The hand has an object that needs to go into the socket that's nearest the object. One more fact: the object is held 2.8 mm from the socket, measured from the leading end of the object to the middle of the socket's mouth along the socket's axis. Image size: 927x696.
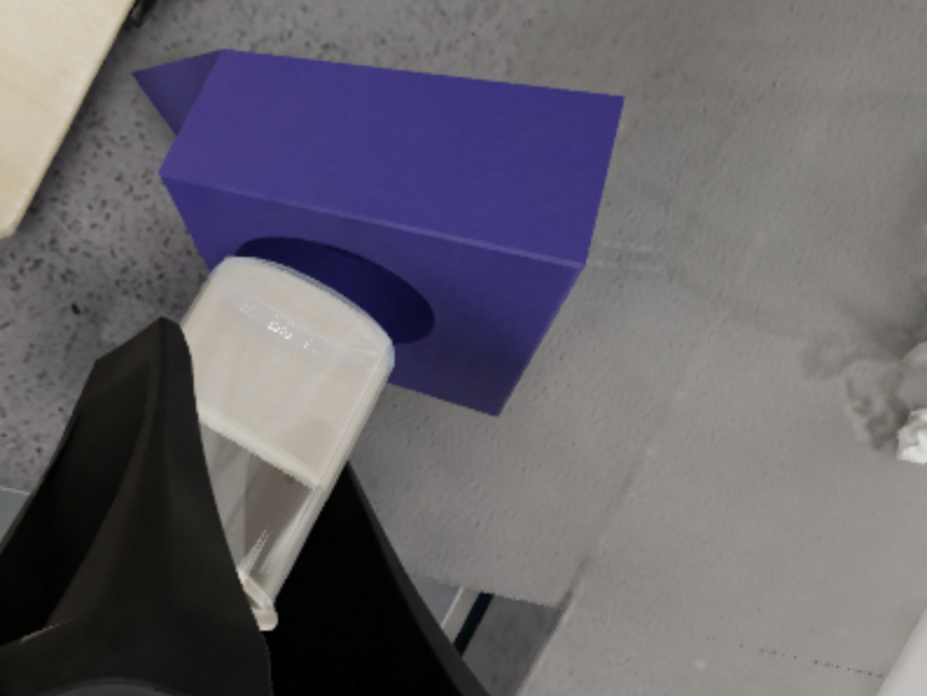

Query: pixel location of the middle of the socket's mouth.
[328, 295]
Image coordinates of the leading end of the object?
[309, 302]
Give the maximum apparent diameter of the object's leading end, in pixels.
186 px
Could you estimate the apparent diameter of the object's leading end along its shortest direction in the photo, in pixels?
48 px
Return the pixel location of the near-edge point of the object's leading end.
[317, 275]
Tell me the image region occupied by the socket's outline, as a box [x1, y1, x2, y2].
[233, 237, 434, 343]
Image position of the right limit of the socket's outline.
[430, 333]
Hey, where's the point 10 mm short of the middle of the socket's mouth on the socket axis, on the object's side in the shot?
[313, 335]
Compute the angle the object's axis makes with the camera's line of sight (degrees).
75°
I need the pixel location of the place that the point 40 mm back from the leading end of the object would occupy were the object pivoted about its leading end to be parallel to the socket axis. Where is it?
[240, 475]
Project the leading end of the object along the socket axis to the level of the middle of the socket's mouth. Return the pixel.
[313, 291]
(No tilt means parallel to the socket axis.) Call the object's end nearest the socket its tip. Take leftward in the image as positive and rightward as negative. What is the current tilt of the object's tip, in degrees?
-7°
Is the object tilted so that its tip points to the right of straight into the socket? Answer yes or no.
yes
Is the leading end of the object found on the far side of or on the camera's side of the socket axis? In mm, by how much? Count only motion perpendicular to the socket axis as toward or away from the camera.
far side, 0.7 mm
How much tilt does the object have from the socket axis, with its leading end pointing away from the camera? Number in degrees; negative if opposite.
-7
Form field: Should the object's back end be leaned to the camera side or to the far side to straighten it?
The back end should be leaned 7° to the camera side.
